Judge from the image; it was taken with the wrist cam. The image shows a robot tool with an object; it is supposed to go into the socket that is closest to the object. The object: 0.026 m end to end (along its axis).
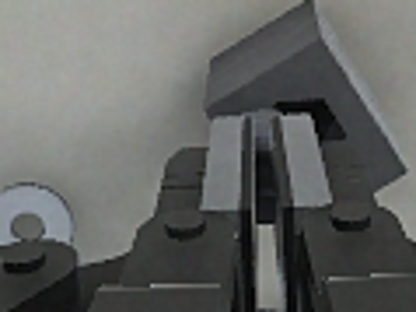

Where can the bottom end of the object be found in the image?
(262, 141)
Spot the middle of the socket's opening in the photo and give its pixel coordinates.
(301, 138)
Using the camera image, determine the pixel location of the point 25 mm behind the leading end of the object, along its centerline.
(265, 204)
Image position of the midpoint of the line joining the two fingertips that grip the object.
(264, 188)
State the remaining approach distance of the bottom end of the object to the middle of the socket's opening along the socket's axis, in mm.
7.5 mm
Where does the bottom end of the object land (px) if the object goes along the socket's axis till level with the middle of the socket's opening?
(261, 125)
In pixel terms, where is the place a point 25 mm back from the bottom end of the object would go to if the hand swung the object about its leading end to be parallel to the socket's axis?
(263, 202)
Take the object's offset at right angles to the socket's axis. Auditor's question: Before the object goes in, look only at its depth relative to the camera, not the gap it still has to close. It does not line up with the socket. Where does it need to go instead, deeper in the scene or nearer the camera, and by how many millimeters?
Deeper in the scene, 3.1 mm
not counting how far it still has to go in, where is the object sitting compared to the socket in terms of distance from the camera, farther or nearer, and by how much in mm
nearer, 3.1 mm
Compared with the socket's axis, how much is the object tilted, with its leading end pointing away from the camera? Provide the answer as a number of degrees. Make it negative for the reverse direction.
-1.1
